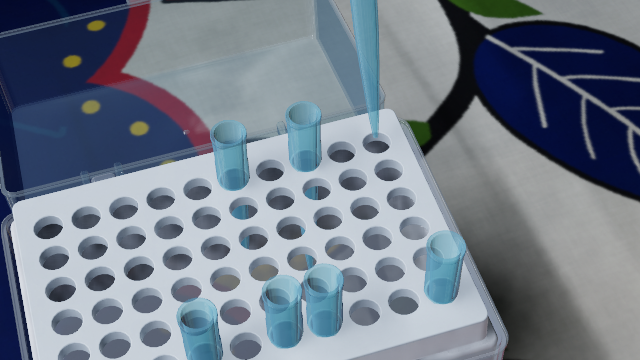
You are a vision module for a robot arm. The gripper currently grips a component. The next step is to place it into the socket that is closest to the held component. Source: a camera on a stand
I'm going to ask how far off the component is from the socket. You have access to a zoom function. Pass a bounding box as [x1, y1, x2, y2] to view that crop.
[310, 40, 450, 180]
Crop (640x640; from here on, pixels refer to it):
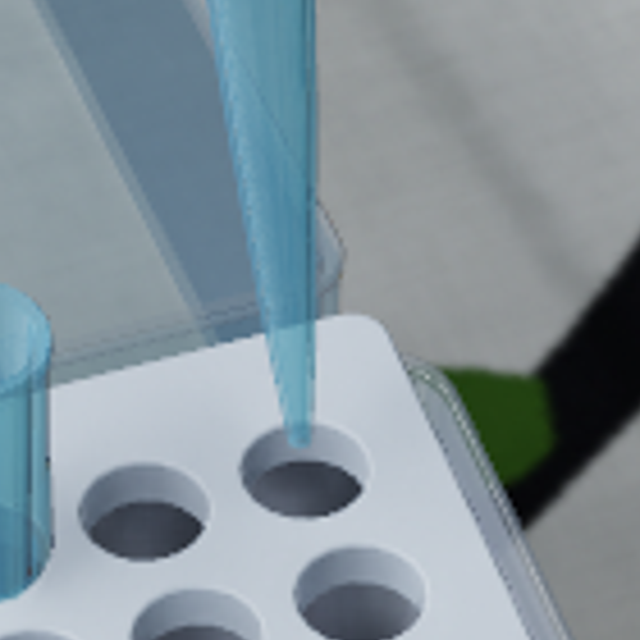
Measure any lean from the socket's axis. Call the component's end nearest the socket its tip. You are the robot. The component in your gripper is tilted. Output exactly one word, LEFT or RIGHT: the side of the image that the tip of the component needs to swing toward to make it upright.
LEFT
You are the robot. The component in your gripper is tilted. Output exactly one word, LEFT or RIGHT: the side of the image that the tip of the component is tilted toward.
RIGHT
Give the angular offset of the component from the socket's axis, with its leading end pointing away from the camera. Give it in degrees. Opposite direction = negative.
-7
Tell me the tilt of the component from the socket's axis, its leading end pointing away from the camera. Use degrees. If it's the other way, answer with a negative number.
-7
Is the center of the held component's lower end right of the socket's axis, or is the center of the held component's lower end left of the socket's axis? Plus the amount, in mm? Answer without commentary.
0 mm
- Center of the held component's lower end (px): [300, 440]
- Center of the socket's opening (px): [306, 468]
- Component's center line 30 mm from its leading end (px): [266, 56]
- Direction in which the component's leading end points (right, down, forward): [0.10, 0.72, 0.69]
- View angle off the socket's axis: 41°
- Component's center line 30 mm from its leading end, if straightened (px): [298, 97]
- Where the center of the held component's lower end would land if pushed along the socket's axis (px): [300, 471]
